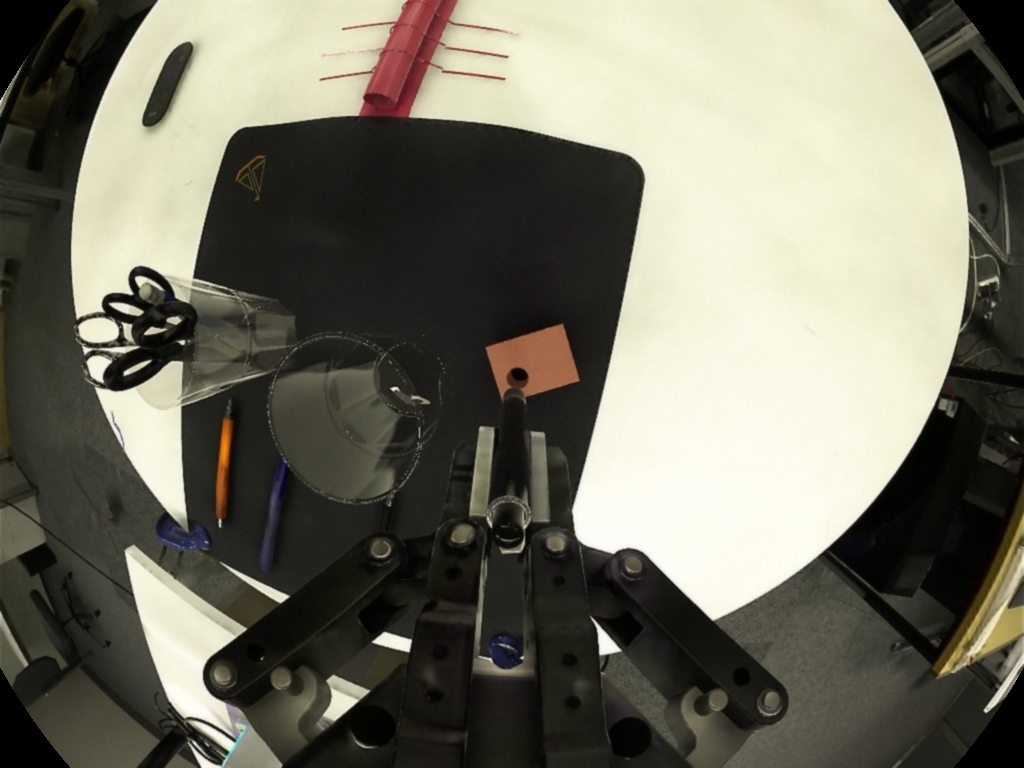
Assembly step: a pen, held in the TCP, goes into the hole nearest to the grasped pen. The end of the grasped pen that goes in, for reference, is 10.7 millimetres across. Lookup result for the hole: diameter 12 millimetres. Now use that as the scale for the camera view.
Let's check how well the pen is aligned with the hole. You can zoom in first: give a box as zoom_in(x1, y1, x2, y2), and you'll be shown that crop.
zoom_in(470, 340, 570, 440)
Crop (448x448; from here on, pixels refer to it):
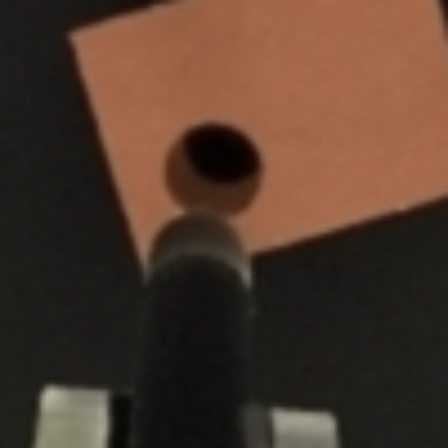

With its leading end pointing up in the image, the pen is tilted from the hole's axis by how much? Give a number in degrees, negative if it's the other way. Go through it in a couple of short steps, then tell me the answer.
Leading end at (200, 221)
50 mm back along its center line: (194, 347)
If it were straight, that would be at (170, 299)
The difference has a component of 48.8 px down in the image
At about 11.28 px/mm, that's 48.8 / 11.28 = 4.3 mm
Its back end leans asin(4.3 / 50) = 5° that way, so its leading end points up in the image
Answer: 5

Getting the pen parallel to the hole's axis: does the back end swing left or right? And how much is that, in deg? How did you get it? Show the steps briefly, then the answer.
Leading end at (200, 221)
50 mm back along its center line: (194, 347)
If it were straight, that would be at (170, 299)
The difference has a component of 23.8 px right
At about 11.49 px/mm, that's 23.8 / 11.49 = 2.1 mm
Its back end leans asin(2.1 / 50) = 2° that way, so its leading end points left
Answer: left, 2°

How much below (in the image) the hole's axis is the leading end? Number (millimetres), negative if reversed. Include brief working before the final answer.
Leading end at (200, 221), hole at (213, 172)
Gap along the axis ≈ 14.2 mm
Pushed straight in, it lands at (206, 205)
Its miss has a component of 33.2 px down in the image
Scale that way ≈ 8.17 px/mm
Offset = 33.2 / 8.17 = 4.1 mm
Answer: 4.1

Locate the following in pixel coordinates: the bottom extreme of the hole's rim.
(213, 221)

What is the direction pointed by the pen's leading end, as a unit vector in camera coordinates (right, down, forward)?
[0.02, -0.21, 0.98]

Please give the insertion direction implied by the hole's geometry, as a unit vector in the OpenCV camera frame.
[0.06, -0.12, 0.99]

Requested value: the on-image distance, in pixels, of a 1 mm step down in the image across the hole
8.2

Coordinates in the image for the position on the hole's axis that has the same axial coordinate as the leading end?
(207, 185)
